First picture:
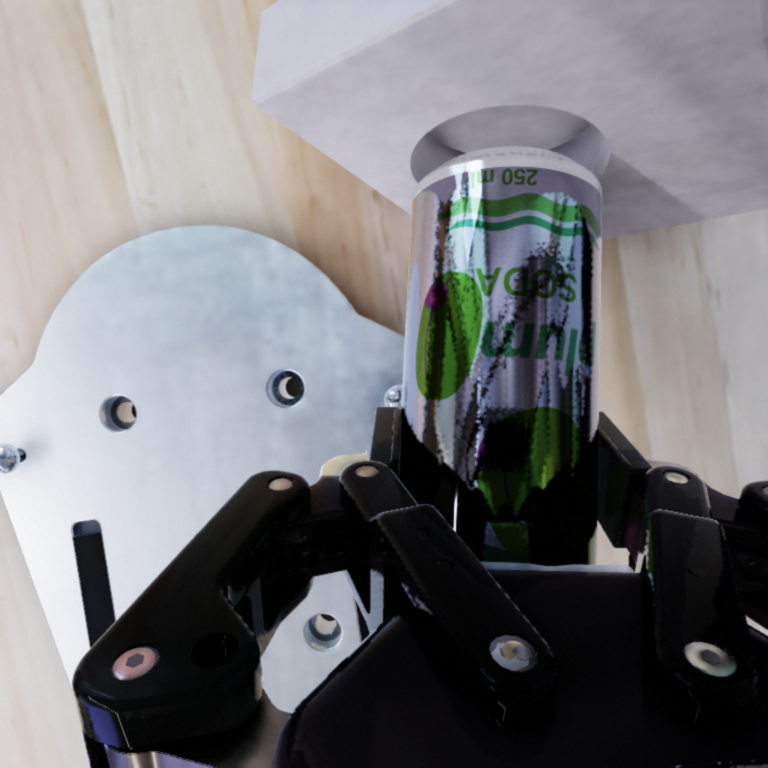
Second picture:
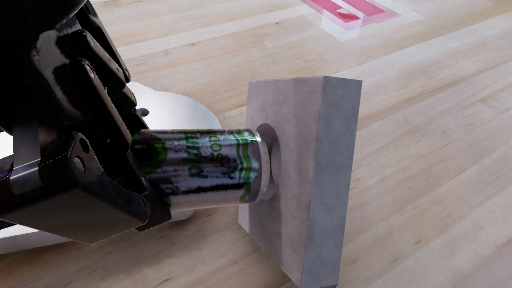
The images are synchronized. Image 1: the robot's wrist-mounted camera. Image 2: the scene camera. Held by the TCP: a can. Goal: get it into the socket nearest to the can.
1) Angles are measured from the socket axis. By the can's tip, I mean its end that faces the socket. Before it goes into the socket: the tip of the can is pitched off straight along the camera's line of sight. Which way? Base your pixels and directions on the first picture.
Toward the lens

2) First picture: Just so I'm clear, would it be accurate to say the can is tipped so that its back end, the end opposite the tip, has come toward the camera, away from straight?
No

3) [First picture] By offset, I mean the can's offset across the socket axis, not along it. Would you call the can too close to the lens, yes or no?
No
